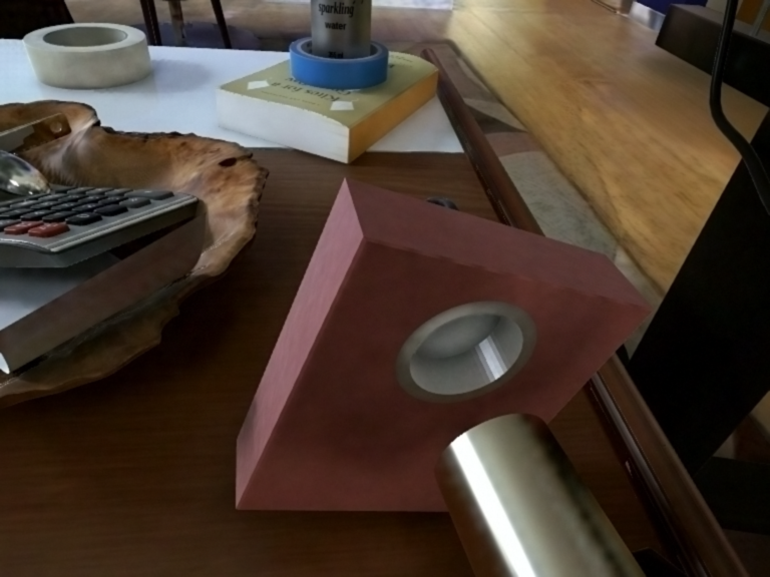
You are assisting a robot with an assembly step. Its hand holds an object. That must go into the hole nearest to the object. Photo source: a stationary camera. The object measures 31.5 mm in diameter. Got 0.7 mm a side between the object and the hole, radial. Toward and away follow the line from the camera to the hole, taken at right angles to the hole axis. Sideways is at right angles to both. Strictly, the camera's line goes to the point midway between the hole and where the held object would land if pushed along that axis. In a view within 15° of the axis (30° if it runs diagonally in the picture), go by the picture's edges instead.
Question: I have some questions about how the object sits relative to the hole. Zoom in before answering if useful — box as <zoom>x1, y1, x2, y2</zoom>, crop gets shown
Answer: <zoom>200, 107, 670, 577</zoom>
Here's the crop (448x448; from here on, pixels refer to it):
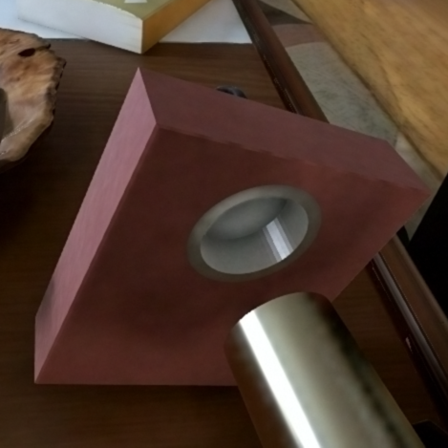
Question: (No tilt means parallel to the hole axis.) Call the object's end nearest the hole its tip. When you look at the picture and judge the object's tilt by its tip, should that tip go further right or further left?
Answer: The tip should go further right.
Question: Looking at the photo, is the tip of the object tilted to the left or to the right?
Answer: To the left.
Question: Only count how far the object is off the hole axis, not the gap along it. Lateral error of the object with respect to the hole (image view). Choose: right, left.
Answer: Left
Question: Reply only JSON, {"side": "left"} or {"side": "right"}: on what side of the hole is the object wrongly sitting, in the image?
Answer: {"side": "left"}
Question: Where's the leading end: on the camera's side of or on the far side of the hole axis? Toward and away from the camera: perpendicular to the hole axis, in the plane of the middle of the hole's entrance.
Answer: Far side
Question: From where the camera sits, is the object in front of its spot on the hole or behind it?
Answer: behind
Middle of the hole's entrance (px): (254, 237)
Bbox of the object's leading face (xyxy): [223, 292, 331, 365]
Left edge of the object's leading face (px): (225, 356)
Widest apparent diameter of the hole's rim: 113 px
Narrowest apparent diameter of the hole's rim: 70 px
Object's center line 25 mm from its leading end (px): (327, 422)
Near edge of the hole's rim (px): (240, 202)
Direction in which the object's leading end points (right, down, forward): [-0.29, -0.60, 0.74]
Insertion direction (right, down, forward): [-0.21, -0.64, 0.74]
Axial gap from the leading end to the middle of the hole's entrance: 24.6 mm
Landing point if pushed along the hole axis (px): (249, 260)
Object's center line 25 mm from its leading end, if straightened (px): (317, 426)
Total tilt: 5.2°
